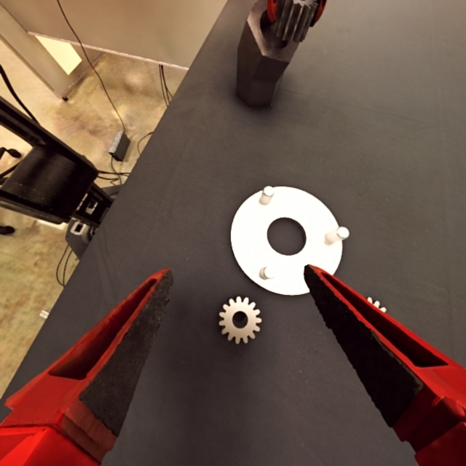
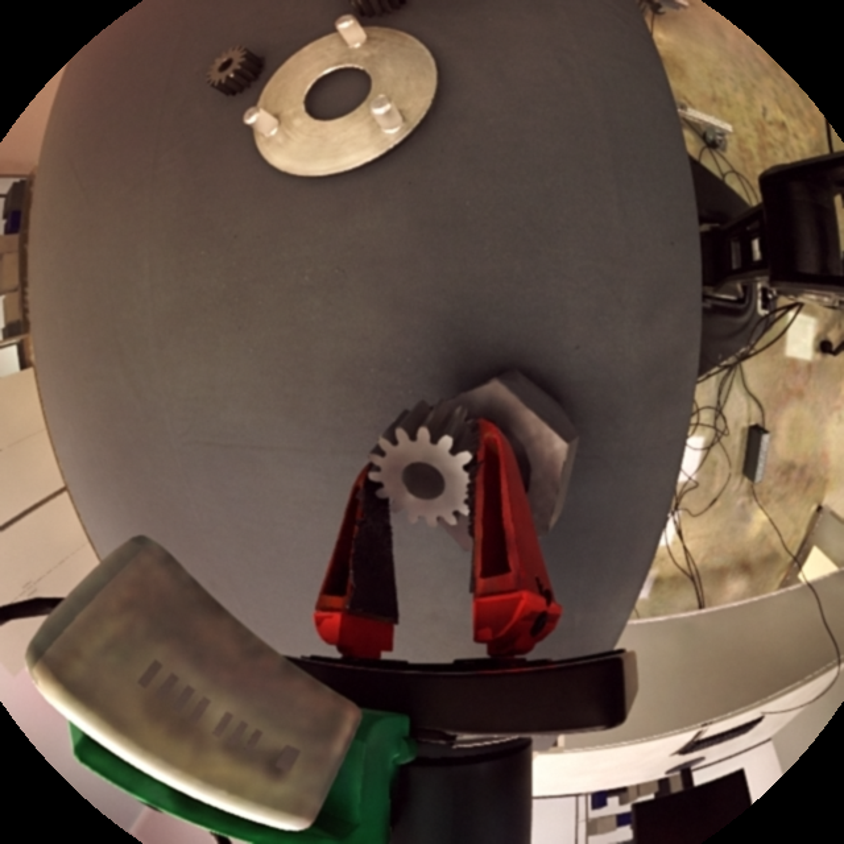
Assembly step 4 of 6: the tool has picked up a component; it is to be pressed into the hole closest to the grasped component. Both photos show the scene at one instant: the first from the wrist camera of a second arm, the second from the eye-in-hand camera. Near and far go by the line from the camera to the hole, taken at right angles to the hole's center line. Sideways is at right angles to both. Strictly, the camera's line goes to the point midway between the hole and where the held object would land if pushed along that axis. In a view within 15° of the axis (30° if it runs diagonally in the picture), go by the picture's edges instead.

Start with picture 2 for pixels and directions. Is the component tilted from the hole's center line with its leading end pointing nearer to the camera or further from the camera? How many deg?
5° further

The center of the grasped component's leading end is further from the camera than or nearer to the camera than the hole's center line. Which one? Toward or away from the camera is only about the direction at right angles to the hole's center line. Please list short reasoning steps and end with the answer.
Picture 2: leading end at (441, 447), hole at (480, 470)
Picture 1: leading end at (287, 33), hole at (275, 28)
Let g be the gap along the axis, d the offset away from picture 2's camera, and s the offset downward in picture 2
s ≈ -14.7 mm
In picture 2 it looks 10.7 mm out along the axis: 0.43 g + 0.9 d + 0.1 s = 10.7
In picture 1 it looks 4.3 mm out along the axis: 0.8 g + 0.29 d + 0.52 s = 4.3
Solving: g = 12.1 mm, d = 7.7 mm
So: further

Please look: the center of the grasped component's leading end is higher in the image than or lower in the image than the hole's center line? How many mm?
14.7 mm higher

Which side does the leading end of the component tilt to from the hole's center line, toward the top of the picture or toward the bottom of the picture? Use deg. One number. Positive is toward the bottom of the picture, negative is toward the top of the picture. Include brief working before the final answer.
Leading end at (441, 447)
20 mm back along its center line: (427, 473)
If it were straight, that would be at (413, 453)
The difference has a component of 23.1 px toward the bottom of the picture
At about 2.79 px/mm, that's 23.1 / 2.79 = 8.3 mm
Its rear end leans asin(8.3 / 20) = 25° that way, so its leading end points toward the top of the picture
So: -25
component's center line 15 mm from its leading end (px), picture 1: (294, 12)
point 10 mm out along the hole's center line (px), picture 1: (280, 19)
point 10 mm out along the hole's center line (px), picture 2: (471, 475)
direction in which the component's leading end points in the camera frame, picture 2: [0.30, -0.41, 0.86]
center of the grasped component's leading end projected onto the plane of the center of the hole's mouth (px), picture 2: (454, 443)
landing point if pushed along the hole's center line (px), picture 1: (281, 43)
